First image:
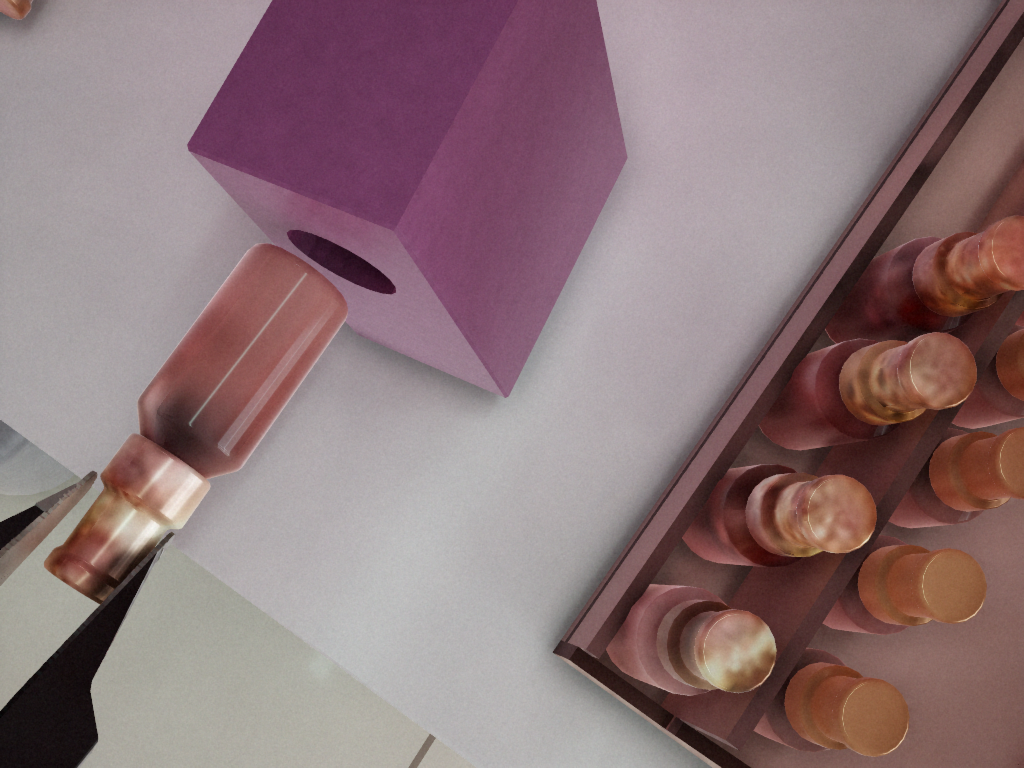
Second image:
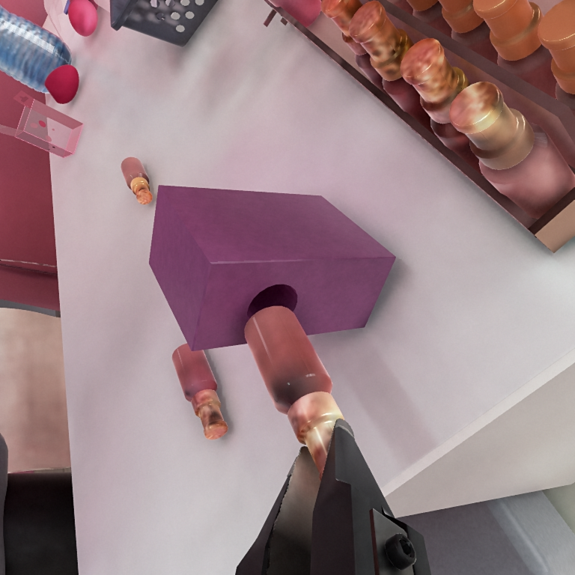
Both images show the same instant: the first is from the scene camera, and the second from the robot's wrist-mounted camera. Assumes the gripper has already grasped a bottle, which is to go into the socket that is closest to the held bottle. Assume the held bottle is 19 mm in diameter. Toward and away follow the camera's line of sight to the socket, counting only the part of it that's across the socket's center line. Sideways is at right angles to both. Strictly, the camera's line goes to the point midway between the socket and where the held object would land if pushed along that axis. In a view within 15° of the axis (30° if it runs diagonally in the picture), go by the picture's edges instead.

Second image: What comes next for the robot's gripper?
Swing the bottle's rear end 7.2 deg right, pivoting on its leading end. Move the bottle 5 mm right. Then slide it straight in.
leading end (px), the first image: (304, 274)
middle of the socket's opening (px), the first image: (341, 262)
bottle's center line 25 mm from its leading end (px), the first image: (212, 401)
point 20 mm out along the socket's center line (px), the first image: (283, 369)
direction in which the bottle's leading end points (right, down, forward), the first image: [0.52, -0.81, 0.26]
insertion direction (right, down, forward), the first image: [0.44, -0.88, 0.20]
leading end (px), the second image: (268, 323)
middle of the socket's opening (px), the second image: (272, 307)
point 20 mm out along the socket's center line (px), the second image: (300, 343)
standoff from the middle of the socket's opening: 5 mm
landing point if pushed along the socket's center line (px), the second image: (262, 314)
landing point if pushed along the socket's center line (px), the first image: (319, 247)
